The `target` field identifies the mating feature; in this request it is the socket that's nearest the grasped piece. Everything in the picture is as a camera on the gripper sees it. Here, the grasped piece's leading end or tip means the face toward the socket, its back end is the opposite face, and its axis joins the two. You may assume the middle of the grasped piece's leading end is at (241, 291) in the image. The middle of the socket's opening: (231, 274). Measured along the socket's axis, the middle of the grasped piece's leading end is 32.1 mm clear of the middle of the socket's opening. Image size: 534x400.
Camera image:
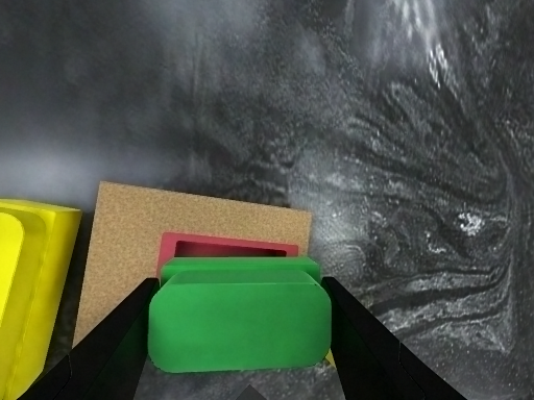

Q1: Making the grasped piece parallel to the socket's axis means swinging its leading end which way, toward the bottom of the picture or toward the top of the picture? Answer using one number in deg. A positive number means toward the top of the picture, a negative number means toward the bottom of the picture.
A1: 1

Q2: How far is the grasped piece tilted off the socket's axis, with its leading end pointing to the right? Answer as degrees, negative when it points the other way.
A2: 12

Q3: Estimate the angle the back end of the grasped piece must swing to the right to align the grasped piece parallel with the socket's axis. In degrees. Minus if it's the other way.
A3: 12

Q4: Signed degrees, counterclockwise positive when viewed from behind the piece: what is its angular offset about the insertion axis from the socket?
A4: +7

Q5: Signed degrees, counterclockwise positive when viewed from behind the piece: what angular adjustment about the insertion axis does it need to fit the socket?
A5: -7
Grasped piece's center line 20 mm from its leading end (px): (242, 306)
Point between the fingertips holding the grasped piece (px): (240, 286)
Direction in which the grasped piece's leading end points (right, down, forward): [-0.10, 0.03, 0.99]
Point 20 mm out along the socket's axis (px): (238, 284)
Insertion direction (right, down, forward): [-0.31, 0.01, 0.95]
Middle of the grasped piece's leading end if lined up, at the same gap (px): (243, 291)
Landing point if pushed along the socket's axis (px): (229, 274)
